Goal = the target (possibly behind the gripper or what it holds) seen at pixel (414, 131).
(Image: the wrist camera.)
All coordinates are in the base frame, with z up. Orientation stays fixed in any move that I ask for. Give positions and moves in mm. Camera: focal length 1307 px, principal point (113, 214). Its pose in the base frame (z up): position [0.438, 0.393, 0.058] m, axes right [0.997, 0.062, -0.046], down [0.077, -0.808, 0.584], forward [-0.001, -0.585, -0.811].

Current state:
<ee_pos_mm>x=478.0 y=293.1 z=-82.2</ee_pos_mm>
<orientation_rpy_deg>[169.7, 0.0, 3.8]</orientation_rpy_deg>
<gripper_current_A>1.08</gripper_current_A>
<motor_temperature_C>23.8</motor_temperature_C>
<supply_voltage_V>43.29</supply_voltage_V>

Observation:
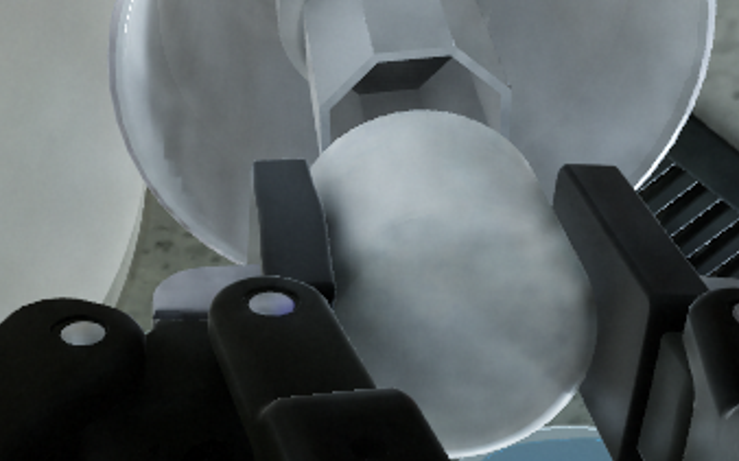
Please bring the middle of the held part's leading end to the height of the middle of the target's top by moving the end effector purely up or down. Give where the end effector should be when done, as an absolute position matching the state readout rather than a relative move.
x=478.0 y=293.1 z=-96.4
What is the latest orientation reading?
[169.7, 0.0, 3.8]
